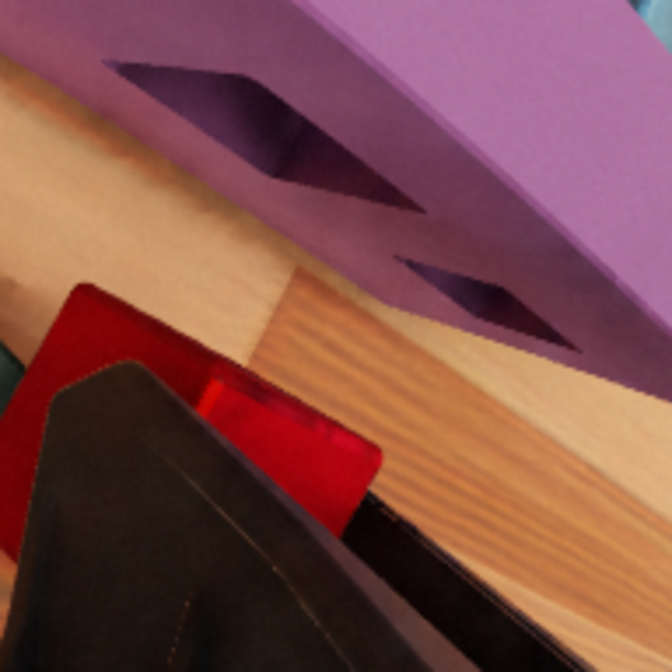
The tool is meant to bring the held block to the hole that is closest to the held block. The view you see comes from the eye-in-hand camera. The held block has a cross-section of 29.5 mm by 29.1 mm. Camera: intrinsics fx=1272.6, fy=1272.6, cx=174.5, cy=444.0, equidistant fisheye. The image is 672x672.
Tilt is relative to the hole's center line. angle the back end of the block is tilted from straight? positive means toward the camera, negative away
-4°
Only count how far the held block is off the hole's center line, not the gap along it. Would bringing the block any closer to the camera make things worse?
Yes
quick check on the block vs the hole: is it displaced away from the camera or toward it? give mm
toward the camera, 6.0 mm
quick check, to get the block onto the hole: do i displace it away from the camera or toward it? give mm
away from the camera, 6.0 mm
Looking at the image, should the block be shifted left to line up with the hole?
Yes
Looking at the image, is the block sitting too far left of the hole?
No
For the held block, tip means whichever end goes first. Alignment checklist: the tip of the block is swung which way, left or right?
right
